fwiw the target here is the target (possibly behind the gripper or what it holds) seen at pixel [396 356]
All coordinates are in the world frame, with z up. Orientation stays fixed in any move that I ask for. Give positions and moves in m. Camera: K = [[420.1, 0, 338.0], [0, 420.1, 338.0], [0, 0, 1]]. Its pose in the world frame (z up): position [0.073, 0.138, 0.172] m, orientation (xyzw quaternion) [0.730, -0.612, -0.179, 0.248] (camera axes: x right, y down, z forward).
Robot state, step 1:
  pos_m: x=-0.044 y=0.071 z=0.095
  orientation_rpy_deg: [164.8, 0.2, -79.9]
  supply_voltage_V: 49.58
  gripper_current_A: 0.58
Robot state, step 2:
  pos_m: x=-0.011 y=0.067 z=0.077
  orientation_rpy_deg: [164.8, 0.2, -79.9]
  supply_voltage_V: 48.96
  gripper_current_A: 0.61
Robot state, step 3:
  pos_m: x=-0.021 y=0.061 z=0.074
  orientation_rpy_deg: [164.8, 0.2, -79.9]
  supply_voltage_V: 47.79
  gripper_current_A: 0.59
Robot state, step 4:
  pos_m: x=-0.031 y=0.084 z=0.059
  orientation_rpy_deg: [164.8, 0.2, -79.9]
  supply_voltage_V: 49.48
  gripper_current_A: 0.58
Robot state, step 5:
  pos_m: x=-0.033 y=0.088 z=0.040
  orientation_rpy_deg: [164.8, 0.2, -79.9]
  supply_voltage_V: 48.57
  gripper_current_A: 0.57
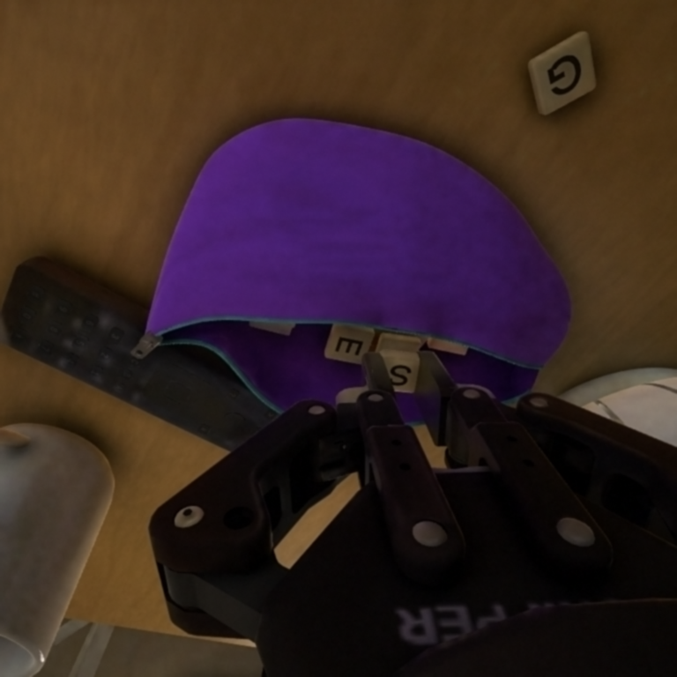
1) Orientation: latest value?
[164.8, 0.2, -79.9]

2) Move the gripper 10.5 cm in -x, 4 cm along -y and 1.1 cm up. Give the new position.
x=-0.138 y=0.048 z=0.051
